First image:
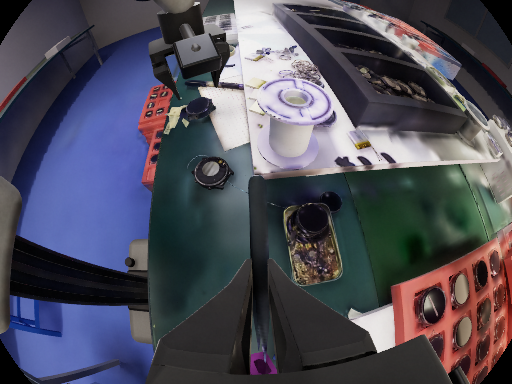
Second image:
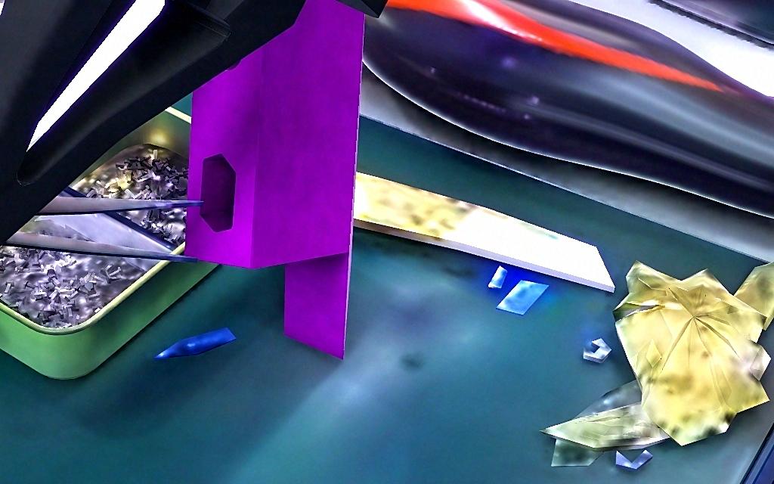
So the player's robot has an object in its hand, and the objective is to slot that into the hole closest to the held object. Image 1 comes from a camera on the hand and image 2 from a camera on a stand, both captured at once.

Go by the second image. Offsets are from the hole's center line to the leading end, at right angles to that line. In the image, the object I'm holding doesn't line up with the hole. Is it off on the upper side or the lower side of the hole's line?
lower
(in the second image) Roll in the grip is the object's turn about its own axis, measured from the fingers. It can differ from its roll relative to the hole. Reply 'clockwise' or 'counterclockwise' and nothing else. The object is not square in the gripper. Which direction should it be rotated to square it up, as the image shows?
clockwise
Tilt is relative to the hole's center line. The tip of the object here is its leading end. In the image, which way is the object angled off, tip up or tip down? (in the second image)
Tip down
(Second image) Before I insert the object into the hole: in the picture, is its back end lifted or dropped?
Lifted
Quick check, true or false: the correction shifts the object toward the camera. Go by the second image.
True
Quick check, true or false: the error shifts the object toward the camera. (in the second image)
False
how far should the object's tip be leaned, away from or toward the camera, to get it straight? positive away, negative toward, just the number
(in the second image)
-5°
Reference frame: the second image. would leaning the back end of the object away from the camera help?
yes
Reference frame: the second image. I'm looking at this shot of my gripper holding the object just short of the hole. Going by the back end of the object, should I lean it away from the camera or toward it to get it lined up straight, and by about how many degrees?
Away from the camera, 5°
